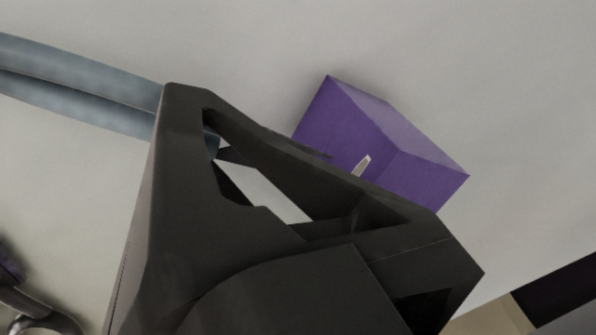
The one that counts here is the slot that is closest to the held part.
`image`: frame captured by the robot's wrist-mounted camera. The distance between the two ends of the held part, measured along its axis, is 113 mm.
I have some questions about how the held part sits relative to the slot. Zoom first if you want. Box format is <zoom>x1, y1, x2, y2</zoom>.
<zoom>300, 140, 400, 240</zoom>
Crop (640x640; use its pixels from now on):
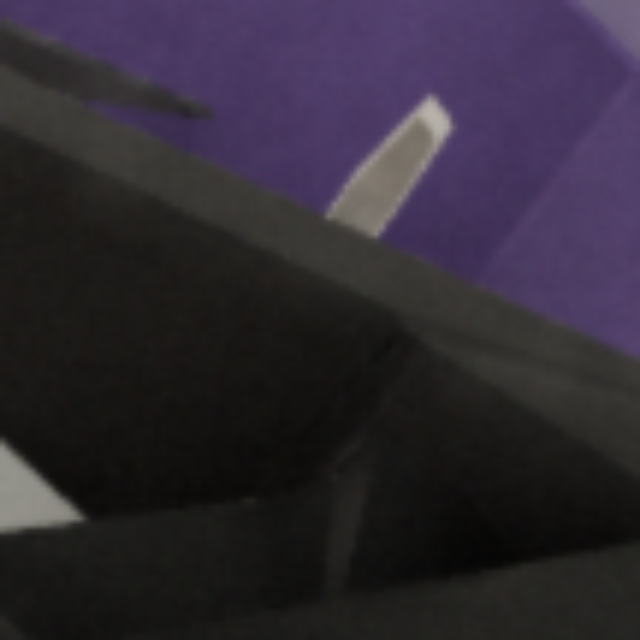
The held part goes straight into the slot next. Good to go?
Not yet. Tilt the held part's back end 3 deg down in the image and 6 deg toward the camera, pivoting on its leading end. Shift the held part 10.5 mm toward the camera. Then push it straight in.
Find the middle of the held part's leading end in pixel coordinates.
[158, 195]
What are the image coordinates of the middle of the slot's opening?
[341, 240]
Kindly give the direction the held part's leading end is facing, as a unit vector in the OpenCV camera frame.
[0.85, 0.28, 0.44]
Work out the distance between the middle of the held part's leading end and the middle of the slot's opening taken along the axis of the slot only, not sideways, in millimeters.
5.9 mm
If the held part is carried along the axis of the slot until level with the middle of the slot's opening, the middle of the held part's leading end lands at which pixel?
[231, 215]
